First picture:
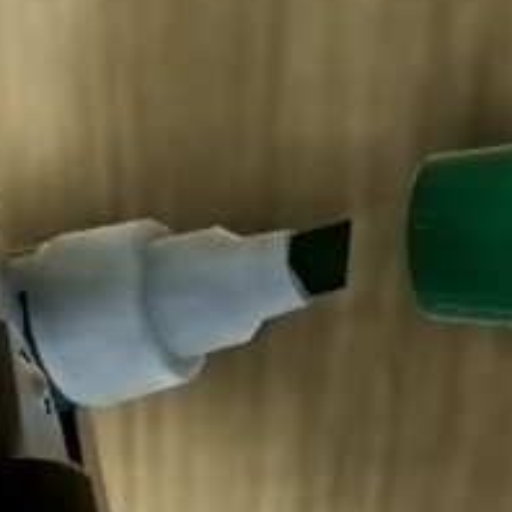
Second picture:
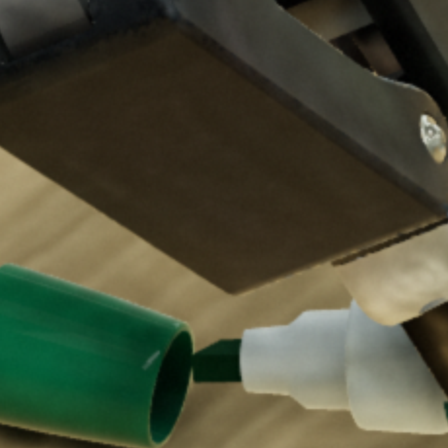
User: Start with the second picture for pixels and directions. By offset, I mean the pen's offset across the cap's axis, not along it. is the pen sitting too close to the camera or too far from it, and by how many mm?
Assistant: too close to the camera, 7.9 mm

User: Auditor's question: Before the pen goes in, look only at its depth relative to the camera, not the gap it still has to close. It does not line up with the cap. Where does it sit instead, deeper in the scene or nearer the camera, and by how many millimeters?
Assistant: Nearer the camera, 7.9 mm

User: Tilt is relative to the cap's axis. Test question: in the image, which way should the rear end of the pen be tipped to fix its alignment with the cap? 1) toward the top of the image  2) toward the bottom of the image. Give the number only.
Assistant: 2

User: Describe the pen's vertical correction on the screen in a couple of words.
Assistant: Move it down

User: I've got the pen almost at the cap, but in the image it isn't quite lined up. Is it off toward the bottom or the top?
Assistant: top

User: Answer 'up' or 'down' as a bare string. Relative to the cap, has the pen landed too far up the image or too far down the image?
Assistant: up
